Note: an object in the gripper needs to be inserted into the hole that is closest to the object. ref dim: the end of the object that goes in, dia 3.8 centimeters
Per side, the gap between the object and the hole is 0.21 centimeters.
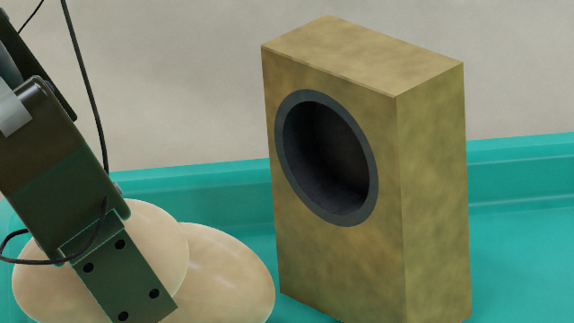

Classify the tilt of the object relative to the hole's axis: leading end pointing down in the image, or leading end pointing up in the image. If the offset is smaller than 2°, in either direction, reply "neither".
down
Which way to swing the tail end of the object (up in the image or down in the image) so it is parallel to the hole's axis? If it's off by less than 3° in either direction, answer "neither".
down
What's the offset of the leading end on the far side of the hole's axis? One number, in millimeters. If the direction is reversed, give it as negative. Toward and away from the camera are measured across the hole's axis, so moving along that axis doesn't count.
8.6
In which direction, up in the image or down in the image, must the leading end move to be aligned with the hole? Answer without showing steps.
up
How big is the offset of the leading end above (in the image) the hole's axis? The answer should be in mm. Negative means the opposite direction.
-2.6
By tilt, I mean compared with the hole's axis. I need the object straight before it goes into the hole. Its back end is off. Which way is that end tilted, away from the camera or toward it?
Away from the camera.
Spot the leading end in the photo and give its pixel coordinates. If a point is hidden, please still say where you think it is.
(185, 239)
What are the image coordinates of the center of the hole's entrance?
(325, 158)
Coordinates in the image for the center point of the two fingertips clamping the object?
(113, 274)
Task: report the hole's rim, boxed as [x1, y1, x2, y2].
[282, 101, 369, 214]
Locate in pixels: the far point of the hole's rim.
(293, 175)
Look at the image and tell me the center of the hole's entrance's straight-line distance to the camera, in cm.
78.6 cm
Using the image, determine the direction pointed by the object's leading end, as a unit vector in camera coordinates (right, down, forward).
[0.91, -0.29, 0.30]
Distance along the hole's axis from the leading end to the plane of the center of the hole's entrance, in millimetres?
60.8 mm
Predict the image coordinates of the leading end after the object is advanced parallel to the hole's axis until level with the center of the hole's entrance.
(315, 172)
